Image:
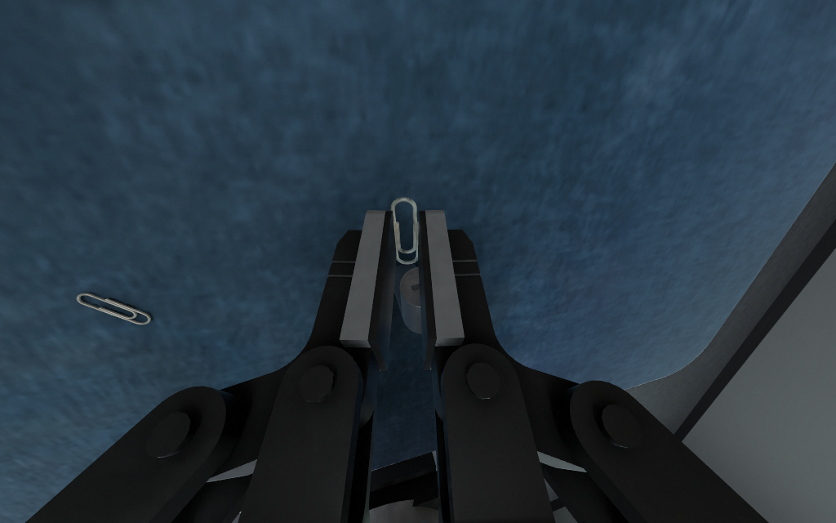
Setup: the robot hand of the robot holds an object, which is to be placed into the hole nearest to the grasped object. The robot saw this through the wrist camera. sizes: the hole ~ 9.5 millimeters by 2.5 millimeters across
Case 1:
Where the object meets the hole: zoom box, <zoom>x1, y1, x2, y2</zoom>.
<zoom>340, 170, 480, 310</zoom>
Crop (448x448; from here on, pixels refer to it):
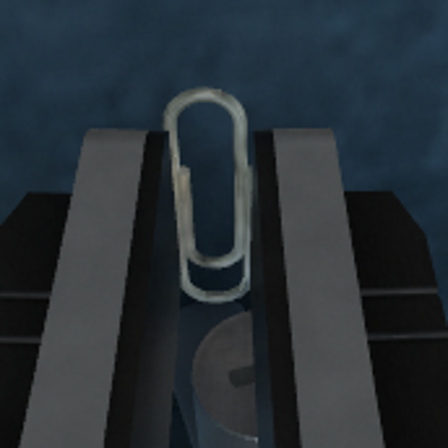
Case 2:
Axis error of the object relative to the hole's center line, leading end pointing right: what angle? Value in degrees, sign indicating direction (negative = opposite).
-1
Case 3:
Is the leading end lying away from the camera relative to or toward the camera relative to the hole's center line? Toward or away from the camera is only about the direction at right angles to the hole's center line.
away
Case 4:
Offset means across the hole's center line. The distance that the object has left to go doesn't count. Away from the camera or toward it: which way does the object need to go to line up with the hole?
toward
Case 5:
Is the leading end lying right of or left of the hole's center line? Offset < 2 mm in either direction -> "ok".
left
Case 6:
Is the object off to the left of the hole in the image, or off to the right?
It's off to the left.
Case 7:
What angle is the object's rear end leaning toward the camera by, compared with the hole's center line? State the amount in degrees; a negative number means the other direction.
-1
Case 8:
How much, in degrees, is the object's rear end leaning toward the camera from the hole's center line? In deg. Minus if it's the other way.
-1
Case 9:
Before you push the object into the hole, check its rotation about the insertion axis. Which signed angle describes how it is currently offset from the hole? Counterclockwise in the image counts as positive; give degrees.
-15°
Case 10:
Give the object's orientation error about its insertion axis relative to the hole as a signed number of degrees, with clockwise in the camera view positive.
15°
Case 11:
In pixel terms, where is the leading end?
(217, 300)
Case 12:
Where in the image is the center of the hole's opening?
(266, 370)
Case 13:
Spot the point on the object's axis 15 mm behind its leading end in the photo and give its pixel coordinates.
(213, 205)
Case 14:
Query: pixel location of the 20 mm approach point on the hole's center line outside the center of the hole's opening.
(270, 266)
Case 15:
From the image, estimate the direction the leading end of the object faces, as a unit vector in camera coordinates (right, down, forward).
[-0.01, 0.61, 0.79]
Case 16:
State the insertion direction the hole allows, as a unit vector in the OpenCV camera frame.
[0.00, 0.60, 0.80]
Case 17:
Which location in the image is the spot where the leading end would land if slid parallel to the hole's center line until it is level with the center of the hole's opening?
(220, 357)
